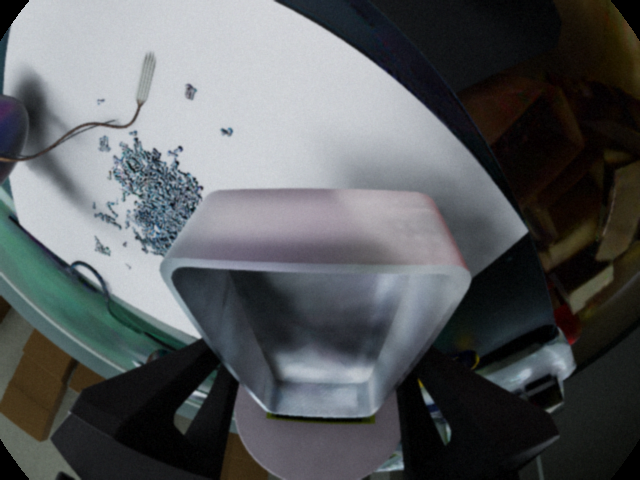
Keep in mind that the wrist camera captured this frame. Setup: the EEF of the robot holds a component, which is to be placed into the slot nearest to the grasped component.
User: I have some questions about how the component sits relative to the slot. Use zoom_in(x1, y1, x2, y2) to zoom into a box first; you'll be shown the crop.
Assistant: zoom_in(100, 90, 490, 480)
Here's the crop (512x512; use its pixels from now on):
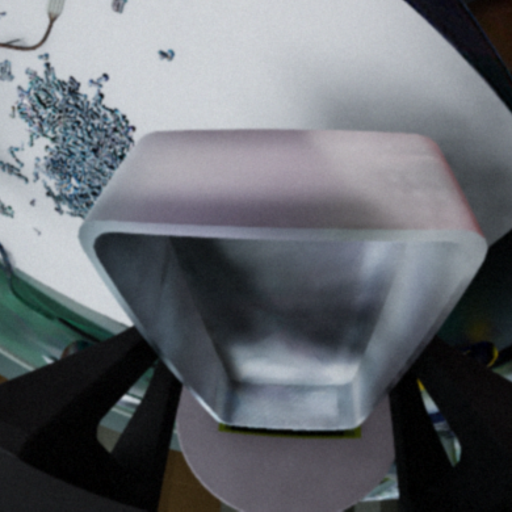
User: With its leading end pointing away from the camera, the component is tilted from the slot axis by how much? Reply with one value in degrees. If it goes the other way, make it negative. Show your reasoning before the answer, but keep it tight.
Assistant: If it were straight, the component would be seen about 17° from end-on
It's seen about 15° from end-on
Its tail end leans 17 - 15 = 2° towards the camera, so its leading end points away from the camera
So: 2
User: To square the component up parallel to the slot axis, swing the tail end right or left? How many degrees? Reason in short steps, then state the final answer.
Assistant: Leading end at [288, 405]
50 mm back along its center line: [287, 372]
If it were straight, that would be at [296, 368]
The difference has a component of 7.8 px left
At about 2.67 px/mm, that's 7.8 / 2.67 = 2.9 mm
Its tail end leans asin(2.9 / 50) = 3° that way, so its leading end points right
So: right, 3 degrees
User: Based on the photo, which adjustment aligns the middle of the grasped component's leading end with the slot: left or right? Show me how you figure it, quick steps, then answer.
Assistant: Leading end at [288, 405], slot at [291, 411]
Gap along the axis ≈ 11.9 mm
Pushed straight in, it lands at [287, 411]
Its miss has a component of 3.7 px left
Scale that way ≈ 1.89 px/mm
Offset = 3.7 / 1.89 = 2.0 mm
So: right
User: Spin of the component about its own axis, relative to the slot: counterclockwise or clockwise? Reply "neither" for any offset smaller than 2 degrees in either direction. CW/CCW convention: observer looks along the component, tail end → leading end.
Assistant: neither
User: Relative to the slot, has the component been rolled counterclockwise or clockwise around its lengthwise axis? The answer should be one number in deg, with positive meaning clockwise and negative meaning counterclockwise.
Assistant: 0
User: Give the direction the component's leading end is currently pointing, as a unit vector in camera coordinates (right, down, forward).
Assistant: [0.01, 0.76, 0.65]
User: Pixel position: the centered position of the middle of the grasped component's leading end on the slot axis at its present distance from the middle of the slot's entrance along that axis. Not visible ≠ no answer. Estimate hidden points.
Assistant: [292, 405]
